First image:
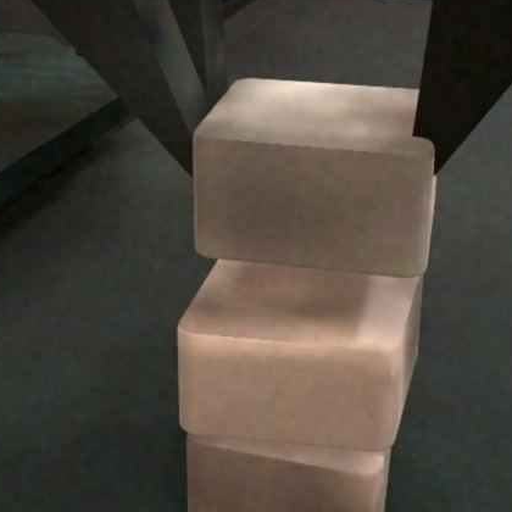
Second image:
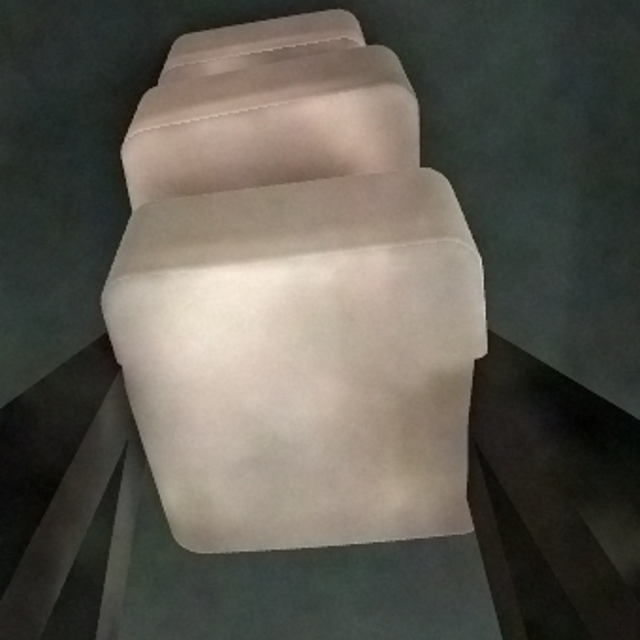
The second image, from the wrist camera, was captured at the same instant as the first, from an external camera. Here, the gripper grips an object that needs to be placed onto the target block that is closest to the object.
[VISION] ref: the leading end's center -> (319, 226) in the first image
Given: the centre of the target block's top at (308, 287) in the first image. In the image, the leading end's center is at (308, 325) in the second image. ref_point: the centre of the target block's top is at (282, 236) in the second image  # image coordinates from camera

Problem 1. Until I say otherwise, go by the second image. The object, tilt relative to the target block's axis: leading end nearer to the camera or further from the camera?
further

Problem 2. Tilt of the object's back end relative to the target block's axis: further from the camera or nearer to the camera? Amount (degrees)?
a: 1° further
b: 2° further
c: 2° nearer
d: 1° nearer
c

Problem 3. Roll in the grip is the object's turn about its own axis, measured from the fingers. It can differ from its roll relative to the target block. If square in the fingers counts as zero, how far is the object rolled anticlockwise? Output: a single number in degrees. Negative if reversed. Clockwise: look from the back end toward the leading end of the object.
+7

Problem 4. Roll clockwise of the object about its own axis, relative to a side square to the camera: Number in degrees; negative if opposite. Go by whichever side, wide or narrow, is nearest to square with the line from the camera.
-6

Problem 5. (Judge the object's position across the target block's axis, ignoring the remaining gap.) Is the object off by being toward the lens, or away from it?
Away from the lens, 5.4 mm.

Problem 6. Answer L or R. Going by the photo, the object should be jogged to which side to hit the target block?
L

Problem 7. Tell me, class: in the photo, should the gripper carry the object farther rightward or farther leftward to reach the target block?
It should carry it farther leftward.
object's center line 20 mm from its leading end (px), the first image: (322, 119)
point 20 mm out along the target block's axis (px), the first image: (311, 189)
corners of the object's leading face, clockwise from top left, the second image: (124, 202), (449, 157), (470, 429), (189, 465)
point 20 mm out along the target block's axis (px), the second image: (283, 309)
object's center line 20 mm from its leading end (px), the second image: (312, 415)
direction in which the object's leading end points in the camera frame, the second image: [-0.01, -0.39, 0.92]
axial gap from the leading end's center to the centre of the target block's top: 15.2 mm
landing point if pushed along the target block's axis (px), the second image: (304, 269)
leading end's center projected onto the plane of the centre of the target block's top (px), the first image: (317, 302)

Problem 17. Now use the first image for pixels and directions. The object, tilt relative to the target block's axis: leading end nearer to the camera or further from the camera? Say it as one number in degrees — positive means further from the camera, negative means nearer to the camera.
-2

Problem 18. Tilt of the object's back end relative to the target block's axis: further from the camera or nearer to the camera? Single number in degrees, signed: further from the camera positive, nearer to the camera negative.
+2

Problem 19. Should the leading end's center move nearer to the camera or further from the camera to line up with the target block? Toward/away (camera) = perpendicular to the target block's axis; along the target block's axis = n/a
further
